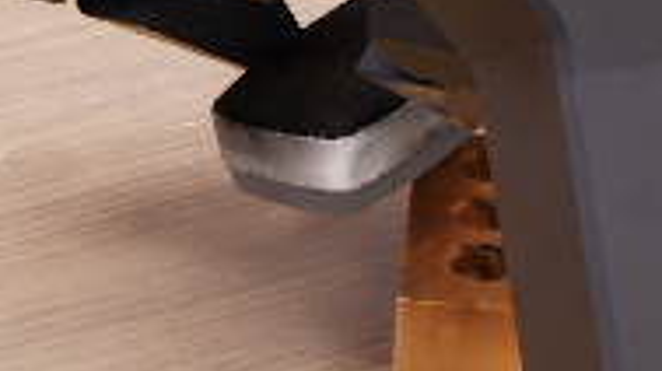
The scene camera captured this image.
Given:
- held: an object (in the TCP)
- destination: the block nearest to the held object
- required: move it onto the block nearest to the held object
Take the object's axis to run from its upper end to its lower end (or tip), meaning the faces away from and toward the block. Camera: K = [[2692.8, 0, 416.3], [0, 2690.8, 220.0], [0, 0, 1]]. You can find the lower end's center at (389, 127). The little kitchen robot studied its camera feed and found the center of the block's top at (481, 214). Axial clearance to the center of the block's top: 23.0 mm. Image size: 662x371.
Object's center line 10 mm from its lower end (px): (386, 98)
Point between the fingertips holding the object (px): (383, 97)
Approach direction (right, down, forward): [-0.06, 0.85, 0.52]
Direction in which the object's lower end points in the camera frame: [0.11, 0.87, 0.48]
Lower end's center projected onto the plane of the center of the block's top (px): (385, 193)
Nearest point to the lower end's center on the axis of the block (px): (487, 148)
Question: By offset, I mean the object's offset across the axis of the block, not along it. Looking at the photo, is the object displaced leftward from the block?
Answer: Yes
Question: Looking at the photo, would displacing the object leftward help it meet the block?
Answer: No
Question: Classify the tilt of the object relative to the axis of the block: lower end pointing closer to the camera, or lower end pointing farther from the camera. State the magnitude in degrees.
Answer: 2.1 degrees closer
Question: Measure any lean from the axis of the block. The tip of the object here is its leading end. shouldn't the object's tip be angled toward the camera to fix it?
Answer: no
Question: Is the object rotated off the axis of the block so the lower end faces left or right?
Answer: Right
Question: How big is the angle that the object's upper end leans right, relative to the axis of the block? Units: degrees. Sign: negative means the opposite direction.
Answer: -9.6
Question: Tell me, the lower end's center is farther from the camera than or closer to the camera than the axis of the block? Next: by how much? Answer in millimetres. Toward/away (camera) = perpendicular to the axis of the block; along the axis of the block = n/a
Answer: 8.4 mm farther
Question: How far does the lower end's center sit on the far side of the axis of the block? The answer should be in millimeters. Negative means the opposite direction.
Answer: +8.4
